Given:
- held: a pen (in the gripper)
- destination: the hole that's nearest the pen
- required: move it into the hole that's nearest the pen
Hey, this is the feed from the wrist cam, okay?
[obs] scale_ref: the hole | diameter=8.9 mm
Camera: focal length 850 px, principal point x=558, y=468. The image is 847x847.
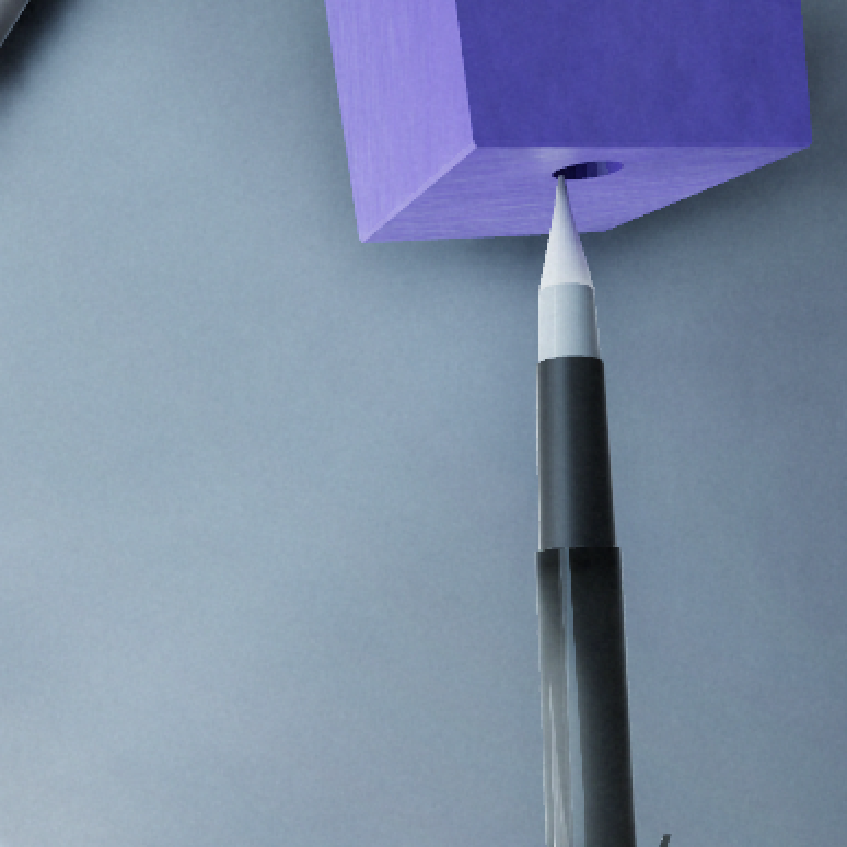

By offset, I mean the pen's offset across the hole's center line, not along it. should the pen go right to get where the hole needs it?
yes
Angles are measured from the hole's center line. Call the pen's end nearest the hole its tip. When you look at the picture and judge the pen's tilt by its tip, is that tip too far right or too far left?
The tip is too far right.
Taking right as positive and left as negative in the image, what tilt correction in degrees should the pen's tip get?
-4°
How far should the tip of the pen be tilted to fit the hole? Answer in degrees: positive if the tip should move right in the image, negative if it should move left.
-4°
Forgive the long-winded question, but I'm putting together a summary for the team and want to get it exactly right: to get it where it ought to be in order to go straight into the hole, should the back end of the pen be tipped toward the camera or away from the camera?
Away
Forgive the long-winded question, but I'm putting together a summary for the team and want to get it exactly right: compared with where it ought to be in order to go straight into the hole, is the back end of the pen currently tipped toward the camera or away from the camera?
Toward
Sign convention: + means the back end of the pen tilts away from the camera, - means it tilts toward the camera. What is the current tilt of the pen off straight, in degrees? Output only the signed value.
-16
